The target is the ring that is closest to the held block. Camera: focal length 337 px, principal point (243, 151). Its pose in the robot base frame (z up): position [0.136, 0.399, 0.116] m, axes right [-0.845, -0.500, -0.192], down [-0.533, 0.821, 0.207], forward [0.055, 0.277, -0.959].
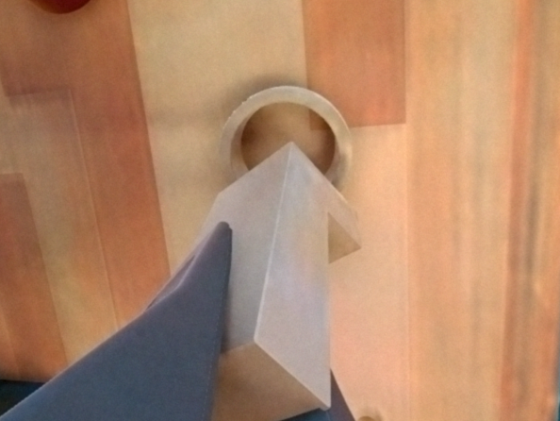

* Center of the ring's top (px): (283, 156)
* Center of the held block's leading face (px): (285, 202)
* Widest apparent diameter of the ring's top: 136 px
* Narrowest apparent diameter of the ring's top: 130 px
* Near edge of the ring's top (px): (300, 89)
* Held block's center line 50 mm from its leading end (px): (255, 378)
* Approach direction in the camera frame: [0.19, -0.21, 0.96]
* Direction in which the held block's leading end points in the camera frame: [0.21, -0.45, 0.87]
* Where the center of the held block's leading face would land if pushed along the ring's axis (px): (286, 196)
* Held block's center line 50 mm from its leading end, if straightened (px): (261, 318)
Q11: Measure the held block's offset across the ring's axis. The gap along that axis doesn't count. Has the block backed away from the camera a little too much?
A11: Yes
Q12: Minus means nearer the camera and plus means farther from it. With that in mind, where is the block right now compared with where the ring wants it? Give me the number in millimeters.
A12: +12.1 mm
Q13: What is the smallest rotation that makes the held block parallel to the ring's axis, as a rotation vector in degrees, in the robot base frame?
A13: [14, 7, 0]
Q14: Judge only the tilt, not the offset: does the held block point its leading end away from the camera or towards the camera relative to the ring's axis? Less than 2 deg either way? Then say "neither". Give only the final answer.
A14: Towards
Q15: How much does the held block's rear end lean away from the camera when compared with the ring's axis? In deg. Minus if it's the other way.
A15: +15.0
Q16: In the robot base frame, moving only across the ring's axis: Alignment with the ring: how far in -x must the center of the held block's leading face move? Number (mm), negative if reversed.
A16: -7.5
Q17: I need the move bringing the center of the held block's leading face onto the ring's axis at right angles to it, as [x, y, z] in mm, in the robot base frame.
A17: [7.5, -10.3, 0.0]
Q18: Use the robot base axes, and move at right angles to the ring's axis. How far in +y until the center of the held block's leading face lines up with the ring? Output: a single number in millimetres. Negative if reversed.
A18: -10.3
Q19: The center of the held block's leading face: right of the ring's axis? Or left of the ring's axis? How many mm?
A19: Right, 4.0 mm
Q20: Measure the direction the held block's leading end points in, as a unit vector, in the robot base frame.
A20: [0.11, -0.24, -0.97]
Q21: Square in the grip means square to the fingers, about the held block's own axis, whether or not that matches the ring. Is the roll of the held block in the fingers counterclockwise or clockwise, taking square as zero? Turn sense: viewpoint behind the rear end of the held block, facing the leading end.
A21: Clockwise
